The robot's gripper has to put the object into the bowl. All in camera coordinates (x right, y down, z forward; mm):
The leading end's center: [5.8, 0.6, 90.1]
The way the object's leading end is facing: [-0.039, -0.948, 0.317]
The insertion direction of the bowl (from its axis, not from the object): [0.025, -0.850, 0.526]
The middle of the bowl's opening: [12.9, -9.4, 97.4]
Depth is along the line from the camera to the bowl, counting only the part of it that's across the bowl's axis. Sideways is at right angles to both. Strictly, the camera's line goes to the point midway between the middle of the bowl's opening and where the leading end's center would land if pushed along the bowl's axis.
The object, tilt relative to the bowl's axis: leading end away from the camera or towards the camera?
towards

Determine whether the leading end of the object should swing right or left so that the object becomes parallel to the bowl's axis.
right

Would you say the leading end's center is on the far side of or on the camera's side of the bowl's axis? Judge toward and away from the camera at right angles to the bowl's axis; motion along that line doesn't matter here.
camera's side

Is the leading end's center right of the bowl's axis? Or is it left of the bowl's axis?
left
